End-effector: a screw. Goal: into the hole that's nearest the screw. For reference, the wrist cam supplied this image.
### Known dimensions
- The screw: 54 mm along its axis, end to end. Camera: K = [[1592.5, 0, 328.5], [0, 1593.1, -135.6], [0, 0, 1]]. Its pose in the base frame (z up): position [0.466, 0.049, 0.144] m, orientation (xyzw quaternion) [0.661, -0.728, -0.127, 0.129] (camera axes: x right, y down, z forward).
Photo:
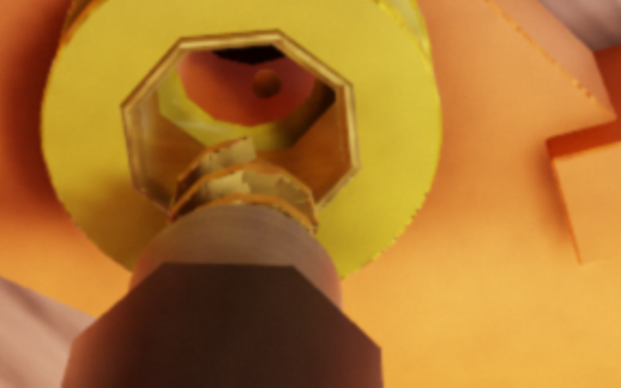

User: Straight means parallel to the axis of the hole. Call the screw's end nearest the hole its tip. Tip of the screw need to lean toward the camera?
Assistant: Yes
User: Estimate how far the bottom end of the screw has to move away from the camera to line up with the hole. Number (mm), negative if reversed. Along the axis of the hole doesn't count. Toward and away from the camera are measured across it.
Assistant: -4
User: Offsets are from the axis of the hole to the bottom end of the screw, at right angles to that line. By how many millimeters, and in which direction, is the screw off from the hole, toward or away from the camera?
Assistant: 4 mm away from the camera
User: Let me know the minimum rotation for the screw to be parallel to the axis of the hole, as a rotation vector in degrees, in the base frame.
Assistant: [0, -4, 0]
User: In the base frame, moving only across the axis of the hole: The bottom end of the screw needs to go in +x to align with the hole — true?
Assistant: yes
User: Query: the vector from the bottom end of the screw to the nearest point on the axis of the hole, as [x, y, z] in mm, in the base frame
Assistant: [4.5, -0.1, 0.0]
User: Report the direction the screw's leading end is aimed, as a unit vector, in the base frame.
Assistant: [-0.08, -0.01, -1.00]
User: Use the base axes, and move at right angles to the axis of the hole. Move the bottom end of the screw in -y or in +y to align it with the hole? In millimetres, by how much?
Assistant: 0 mm
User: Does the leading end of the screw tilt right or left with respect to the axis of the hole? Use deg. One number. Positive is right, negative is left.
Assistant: 1
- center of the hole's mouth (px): (241, 139)
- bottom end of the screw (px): (245, 197)
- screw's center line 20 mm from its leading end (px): (232, 331)
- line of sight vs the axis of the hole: 31 deg
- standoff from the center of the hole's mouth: 2 mm
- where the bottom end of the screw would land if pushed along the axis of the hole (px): (245, 184)
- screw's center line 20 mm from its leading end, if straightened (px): (237, 349)
